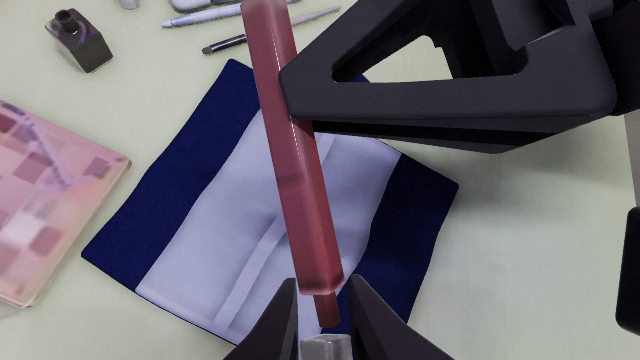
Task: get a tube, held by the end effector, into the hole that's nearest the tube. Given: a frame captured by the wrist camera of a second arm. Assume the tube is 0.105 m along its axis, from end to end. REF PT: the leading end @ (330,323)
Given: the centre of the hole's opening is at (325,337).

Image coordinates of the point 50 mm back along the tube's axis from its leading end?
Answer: (298,168)

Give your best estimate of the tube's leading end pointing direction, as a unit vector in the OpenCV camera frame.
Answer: [0.20, 0.98, -0.02]

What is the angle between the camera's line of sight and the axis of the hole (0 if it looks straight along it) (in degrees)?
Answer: 82°

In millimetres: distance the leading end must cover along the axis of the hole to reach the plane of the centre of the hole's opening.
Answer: 2.8 mm

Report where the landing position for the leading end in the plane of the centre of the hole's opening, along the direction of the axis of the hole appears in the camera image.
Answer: (331,332)

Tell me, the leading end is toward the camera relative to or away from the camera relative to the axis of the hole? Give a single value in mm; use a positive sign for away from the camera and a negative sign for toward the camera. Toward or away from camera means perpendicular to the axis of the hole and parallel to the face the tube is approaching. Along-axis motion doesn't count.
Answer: +7.9

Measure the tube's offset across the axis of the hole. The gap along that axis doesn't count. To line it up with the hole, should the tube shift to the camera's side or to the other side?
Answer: the camera's side

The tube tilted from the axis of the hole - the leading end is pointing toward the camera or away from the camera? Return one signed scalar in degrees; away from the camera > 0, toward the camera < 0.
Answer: +14

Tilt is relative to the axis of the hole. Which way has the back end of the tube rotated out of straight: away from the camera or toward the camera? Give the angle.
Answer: Toward the camera, 14°
